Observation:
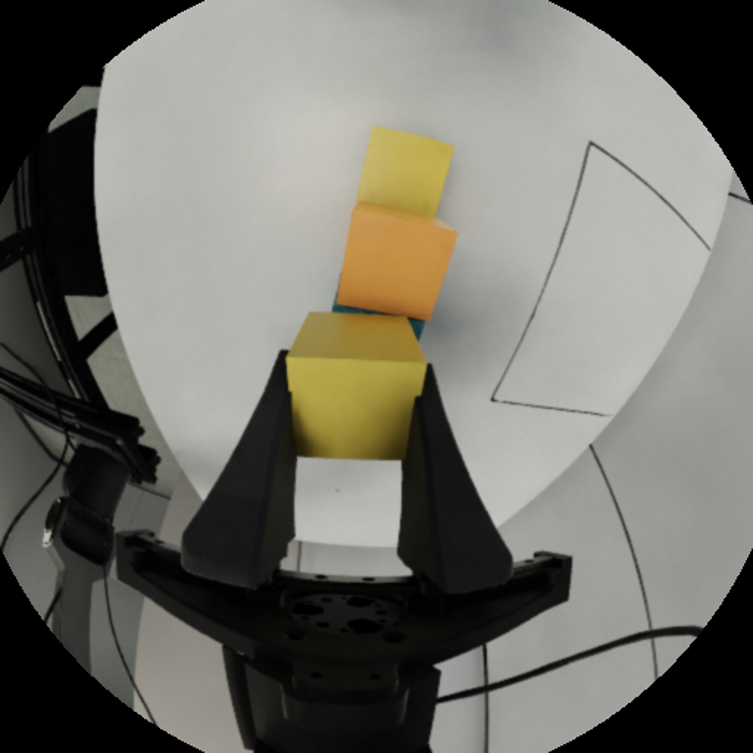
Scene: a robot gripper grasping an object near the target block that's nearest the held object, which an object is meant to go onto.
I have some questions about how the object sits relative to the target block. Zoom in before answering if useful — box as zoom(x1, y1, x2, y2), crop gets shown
zoom(250, 240, 510, 500)
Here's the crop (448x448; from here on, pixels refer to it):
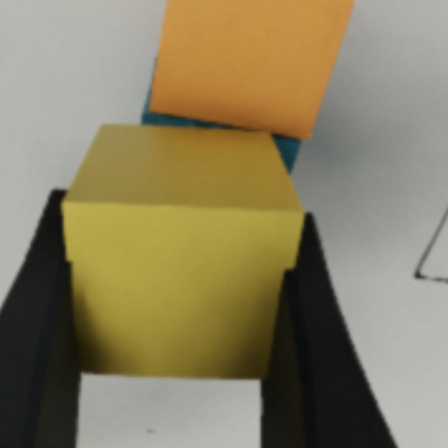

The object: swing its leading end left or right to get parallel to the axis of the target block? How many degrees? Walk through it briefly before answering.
Leading end at (181, 202)
30 mm back along its center line: (179, 273)
If it were straight, that would be at (174, 289)
The difference has a component of 4.9 px right
At about 5.01 px/mm, that's 4.9 / 5.01 = 1.0 mm
Its back end leans asin(1.0 / 30) = 2° that way, so its leading end points left
Final answer: 2° right

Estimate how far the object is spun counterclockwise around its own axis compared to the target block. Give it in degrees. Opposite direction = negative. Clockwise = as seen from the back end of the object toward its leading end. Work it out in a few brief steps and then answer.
Across its leading end, its midline runs from (102, 199) to (260, 206)
Matched to the target block, that would run from (103, 190) to (258, 214)
So it's rolled about 7° counterclockwise
Final answer: 7

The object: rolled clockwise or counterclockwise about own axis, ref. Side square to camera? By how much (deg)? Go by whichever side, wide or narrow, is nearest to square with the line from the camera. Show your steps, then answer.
Across its leading end, its midline runs from (102, 199) to (260, 206)
Square to the camera, that would run from (102, 200) to (260, 205)
So it's rolled about 1° clockwise
Final answer: 1° clockwise

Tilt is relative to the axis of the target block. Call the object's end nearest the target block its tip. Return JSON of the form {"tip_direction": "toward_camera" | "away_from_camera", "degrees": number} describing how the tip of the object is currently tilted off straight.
{"tip_direction": "away_from_camera", "degrees": 9}

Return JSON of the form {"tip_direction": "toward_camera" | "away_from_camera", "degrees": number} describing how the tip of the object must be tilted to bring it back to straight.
{"tip_direction": "toward_camera", "degrees": 9}

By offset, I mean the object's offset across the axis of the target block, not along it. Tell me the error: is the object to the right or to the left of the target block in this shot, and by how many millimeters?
To the left, 6.5 millimeters

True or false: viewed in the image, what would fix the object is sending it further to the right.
True

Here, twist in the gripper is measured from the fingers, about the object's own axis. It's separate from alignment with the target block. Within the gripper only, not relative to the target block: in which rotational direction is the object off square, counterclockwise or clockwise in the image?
Counterclockwise

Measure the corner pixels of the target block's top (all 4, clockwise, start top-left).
(140, 112), (303, 142), (261, 260), (124, 239)

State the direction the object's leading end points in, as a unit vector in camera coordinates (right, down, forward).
[-0.05, -0.52, 0.85]

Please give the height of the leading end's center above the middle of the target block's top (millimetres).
7.5

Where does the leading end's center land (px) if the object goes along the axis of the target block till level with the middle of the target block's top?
(183, 185)

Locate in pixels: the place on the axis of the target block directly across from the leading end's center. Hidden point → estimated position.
(207, 210)
